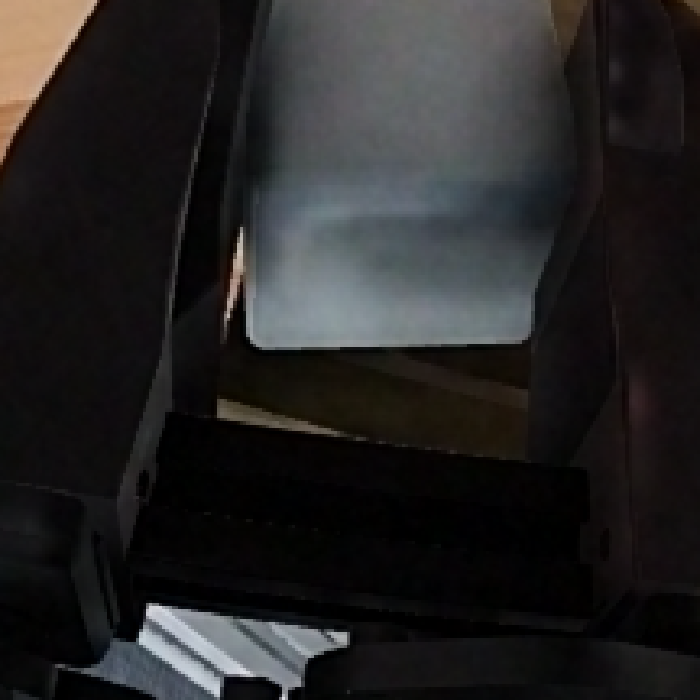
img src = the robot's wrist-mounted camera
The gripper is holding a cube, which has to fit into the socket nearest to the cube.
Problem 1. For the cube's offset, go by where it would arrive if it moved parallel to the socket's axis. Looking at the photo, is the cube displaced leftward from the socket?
Yes
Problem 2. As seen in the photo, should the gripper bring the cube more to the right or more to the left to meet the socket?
It should bring it more to the right.
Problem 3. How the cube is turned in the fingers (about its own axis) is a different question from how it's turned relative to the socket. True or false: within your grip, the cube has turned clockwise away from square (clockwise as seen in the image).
False
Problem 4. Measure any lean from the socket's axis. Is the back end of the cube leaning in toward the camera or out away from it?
toward
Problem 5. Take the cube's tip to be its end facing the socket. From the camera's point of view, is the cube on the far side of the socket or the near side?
The near side
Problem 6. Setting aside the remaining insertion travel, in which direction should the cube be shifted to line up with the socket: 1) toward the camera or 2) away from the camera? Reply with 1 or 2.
2
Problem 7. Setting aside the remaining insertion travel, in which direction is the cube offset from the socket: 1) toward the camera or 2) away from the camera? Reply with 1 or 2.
1
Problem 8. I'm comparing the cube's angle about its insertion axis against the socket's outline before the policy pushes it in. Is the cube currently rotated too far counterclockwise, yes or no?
Yes.
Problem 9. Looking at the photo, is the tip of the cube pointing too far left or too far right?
It's pointing too far right.
